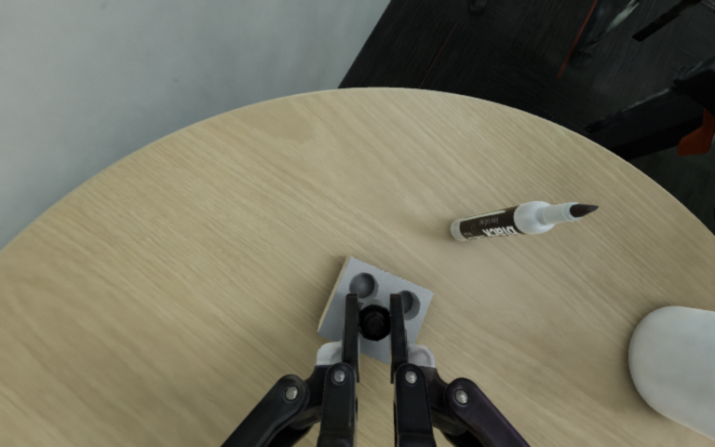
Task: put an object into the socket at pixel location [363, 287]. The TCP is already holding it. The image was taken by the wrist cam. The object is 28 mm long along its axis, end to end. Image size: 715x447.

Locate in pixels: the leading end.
(373, 312)

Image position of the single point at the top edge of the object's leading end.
(373, 298)

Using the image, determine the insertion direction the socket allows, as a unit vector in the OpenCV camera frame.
[-0.09, 0.10, 0.99]

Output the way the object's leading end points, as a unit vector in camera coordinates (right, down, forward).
[0.04, 0.09, 0.99]

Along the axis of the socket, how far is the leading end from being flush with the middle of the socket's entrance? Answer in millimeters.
Hard to tell when looking along the axis: about 10 to 30 mm. A look from the side would help.

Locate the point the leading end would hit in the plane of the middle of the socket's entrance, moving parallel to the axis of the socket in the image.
(370, 308)

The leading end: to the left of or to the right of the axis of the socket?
right

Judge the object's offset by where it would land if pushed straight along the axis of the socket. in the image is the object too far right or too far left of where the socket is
too far right

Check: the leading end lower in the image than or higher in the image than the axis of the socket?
lower

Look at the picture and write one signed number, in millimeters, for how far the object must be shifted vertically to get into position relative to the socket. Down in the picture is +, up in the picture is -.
-13 mm

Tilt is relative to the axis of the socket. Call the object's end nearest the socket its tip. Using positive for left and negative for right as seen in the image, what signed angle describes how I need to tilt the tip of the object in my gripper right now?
7.4°

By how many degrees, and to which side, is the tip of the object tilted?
7.4° to the right
